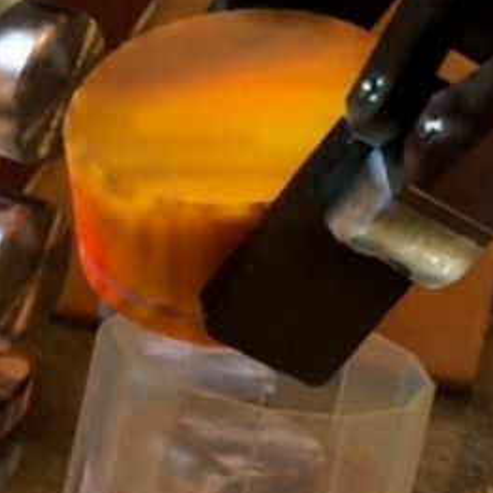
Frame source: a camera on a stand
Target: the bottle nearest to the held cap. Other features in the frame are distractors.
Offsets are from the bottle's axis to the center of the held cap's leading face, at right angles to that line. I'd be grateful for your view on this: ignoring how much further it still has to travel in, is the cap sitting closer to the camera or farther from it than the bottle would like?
farther
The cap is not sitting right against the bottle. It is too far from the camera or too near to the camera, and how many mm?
Too far from the camera, by 10.8 mm.
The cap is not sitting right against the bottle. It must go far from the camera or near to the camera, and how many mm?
Near to the camera, by 10.8 mm.
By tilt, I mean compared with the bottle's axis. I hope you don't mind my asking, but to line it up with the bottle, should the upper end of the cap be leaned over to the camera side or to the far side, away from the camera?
Far side
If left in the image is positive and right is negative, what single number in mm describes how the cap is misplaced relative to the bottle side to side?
+5.3 mm
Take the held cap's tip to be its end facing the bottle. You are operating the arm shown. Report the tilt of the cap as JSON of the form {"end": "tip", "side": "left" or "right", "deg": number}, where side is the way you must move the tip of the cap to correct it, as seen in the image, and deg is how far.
{"end": "tip", "side": "left", "deg": 14}
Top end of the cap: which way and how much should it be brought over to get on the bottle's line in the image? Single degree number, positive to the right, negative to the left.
14°
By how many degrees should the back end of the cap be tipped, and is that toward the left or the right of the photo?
14°, toward the right.
